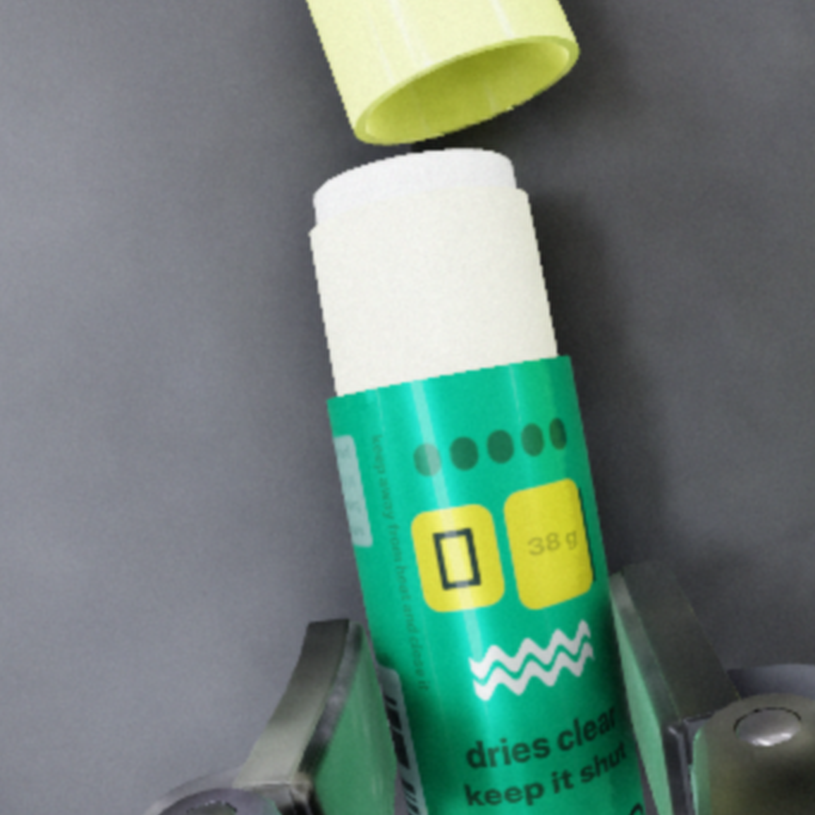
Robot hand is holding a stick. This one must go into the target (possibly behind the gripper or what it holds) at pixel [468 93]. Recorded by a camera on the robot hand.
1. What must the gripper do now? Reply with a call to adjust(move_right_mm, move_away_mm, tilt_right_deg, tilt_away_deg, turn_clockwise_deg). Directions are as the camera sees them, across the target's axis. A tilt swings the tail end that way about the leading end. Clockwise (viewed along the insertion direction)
adjust(10.4, 2.7, 10, 1, 0)
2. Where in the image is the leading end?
(412, 178)
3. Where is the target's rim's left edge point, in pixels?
(366, 132)
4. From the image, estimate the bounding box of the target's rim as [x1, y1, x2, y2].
[366, 42, 568, 139]
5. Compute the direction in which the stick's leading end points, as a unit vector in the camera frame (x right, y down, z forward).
[-0.18, -0.98, 0.04]
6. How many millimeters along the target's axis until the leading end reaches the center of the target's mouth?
8.6 mm
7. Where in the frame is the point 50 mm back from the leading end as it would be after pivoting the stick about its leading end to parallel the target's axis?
(553, 560)
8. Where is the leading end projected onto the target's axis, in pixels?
(491, 153)
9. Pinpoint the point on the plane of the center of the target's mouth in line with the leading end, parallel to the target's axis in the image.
(388, 117)
